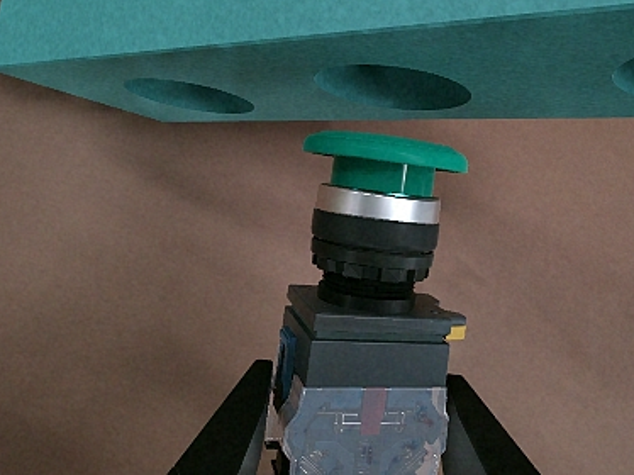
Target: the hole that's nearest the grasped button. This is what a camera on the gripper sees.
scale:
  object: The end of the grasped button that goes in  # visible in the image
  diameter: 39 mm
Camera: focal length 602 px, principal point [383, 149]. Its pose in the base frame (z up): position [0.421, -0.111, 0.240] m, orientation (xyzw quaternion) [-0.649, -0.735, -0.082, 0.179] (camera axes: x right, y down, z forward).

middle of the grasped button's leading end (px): [387, 136]
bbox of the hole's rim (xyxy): [314, 64, 470, 110]
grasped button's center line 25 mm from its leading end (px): [373, 241]
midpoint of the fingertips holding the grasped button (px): [367, 376]
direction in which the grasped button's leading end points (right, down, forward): [0.13, -0.99, 0.04]
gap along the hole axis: 14.3 mm
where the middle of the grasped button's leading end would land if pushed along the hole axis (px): [394, 78]
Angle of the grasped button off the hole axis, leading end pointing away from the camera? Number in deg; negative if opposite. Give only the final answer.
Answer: -7
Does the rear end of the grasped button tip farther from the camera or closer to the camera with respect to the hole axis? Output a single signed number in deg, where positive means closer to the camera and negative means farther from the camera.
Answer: -7
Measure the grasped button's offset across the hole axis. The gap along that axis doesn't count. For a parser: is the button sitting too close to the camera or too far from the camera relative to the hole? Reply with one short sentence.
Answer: It is too close to the camera.
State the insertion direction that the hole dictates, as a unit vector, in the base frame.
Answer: [-1.00, 0.03, 0.00]
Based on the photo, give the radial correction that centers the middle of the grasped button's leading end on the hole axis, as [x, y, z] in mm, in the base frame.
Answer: [0.1, 3.7, -10.0]
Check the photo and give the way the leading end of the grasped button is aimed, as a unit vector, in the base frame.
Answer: [-0.99, -0.01, 0.12]
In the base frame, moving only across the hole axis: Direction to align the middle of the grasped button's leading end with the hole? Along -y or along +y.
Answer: +y
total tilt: 7 degrees
